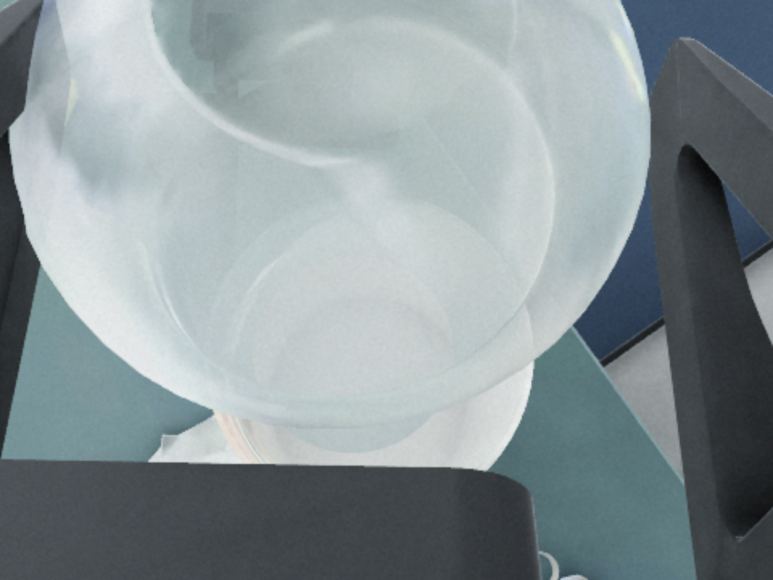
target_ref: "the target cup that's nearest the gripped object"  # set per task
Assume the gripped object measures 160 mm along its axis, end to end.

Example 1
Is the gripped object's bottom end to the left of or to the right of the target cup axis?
Left
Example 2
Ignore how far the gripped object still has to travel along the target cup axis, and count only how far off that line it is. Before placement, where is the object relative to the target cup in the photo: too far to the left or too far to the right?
It's too far to the left.
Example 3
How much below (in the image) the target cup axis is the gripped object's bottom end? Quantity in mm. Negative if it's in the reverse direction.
+1.7
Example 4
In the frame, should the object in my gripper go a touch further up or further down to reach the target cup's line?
up
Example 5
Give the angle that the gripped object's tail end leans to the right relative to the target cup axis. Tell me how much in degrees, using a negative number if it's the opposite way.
-1
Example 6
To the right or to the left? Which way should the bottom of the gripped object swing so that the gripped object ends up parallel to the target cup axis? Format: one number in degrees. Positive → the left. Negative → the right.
+1
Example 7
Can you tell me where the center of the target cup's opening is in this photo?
[370, 347]
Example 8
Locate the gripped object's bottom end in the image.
[354, 350]
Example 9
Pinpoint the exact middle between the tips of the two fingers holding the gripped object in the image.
[371, 52]
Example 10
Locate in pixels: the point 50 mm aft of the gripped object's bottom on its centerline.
[350, 293]
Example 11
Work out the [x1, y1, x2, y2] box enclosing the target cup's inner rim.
[212, 199, 525, 512]
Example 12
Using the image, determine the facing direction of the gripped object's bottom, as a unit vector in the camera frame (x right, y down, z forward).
[-0.05, 0.38, 0.92]
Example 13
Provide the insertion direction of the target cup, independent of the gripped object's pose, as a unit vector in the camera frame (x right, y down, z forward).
[-0.07, 0.29, 0.95]
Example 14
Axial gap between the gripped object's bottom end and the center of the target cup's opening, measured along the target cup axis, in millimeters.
Hard to tell when looking along the axis: roughly 0 to 25 mm. A side view would help.
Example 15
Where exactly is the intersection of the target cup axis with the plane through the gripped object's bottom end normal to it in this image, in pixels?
[370, 344]
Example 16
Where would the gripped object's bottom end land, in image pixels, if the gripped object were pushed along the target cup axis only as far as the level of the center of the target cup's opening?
[354, 354]
